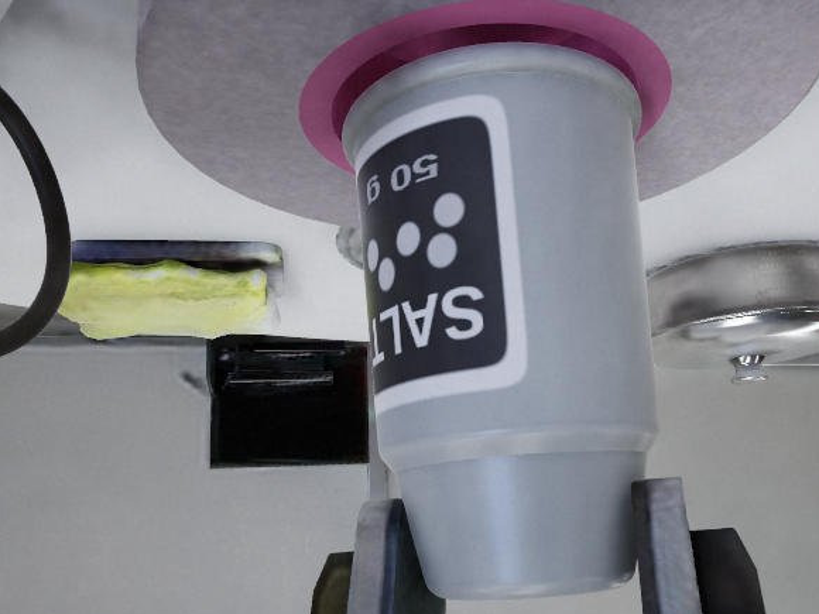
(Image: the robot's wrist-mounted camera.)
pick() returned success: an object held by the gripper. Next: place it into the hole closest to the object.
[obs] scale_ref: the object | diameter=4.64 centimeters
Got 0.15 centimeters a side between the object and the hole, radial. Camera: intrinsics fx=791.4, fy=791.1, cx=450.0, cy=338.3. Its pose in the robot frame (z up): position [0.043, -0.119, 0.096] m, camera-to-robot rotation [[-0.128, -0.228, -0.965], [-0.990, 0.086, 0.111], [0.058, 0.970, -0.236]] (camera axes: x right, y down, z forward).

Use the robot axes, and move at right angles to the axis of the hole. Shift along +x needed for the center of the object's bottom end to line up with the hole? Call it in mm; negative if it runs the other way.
-3.3
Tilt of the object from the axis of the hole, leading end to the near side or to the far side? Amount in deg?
0 degrees
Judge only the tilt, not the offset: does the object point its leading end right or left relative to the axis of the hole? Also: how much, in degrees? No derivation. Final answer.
1 degree left
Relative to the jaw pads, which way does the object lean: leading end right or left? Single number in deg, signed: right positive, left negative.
0
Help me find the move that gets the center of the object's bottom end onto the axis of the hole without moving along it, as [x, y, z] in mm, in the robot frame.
[-3.3, 1.0, 0.0]
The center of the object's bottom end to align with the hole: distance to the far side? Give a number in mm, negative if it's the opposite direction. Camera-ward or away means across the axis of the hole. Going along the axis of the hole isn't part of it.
+3.4
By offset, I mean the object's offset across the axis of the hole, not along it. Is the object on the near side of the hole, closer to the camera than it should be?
Yes
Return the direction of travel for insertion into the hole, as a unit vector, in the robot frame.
[0.00, 0.00, -1.00]
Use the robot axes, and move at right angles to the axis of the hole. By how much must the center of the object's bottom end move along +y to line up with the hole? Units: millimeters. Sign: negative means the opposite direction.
+1.0
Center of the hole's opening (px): (484, 117)
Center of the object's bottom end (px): (489, 123)
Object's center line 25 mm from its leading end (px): (502, 274)
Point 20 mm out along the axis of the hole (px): (492, 233)
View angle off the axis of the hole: 61 degrees
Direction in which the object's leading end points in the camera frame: [-0.07, -0.97, 0.24]
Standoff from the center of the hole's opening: 3.0 mm
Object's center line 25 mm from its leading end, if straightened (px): (501, 274)
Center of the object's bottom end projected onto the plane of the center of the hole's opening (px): (488, 106)
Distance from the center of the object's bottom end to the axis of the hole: 3.5 mm
